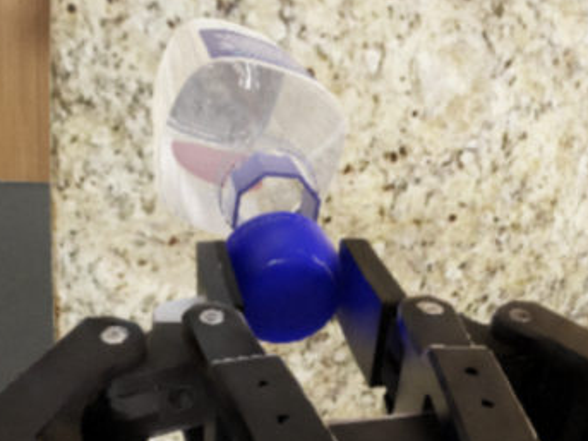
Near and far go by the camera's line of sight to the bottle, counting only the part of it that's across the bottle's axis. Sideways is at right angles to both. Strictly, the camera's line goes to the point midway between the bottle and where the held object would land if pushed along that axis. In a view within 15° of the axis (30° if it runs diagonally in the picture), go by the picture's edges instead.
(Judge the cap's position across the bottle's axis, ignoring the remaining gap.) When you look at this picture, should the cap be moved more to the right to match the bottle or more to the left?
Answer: right

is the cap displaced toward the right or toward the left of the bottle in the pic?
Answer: toward the left

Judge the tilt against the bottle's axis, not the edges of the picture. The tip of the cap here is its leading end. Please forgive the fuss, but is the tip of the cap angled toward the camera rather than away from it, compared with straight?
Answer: Yes

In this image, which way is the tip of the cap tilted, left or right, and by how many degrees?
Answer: Right, 2 degrees

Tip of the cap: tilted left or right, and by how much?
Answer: Right by 2°

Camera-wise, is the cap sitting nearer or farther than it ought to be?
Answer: farther

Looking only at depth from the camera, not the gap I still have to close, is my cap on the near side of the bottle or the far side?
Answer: It's on the far side.

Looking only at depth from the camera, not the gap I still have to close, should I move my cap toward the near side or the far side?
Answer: Toward the near side.
